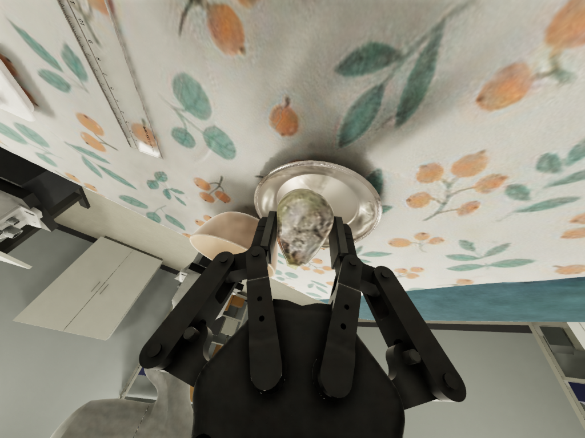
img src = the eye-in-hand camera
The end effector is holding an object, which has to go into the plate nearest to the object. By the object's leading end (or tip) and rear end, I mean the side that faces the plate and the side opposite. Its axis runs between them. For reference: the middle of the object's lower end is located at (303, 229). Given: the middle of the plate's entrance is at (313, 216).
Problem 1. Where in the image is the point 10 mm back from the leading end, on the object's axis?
(303, 237)
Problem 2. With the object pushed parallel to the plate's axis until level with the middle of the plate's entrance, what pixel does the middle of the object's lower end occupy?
(310, 197)
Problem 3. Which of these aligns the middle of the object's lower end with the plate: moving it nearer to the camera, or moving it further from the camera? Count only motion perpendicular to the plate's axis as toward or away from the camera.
further
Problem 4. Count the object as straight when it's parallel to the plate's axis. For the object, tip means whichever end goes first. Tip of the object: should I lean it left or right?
Right.
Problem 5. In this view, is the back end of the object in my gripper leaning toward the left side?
No
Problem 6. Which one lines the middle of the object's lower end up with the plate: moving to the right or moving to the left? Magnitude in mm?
right, 7.5 mm
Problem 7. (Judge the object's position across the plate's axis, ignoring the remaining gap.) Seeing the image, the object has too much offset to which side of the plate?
The left
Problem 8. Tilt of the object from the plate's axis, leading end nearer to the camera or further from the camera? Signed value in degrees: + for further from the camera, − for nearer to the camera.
14
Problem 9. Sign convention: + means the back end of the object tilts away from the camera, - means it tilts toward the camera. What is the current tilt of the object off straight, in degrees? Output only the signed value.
-14
